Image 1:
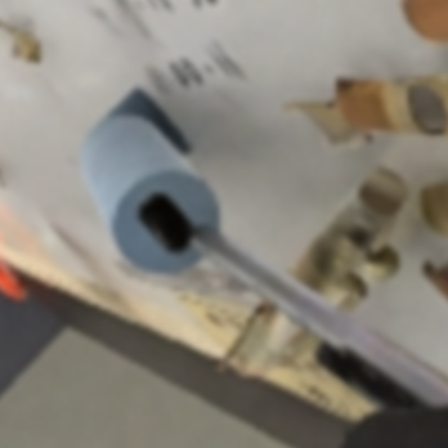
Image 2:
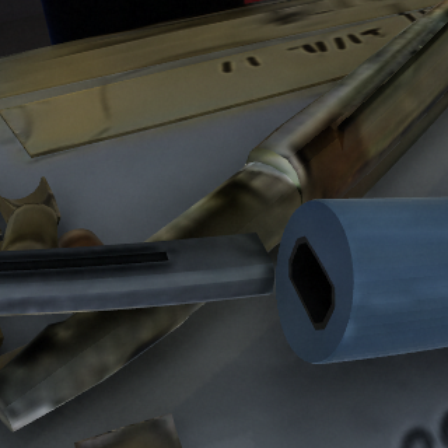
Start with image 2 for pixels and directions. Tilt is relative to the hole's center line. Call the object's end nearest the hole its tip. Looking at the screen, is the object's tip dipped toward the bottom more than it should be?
No
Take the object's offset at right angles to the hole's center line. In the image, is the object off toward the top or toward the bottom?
Top
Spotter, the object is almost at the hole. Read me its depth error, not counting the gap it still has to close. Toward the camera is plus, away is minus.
-8.3 mm
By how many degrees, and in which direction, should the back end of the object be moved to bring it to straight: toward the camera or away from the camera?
8°, toward the camera
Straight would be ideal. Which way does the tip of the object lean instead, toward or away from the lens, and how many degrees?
Toward the lens, 8°
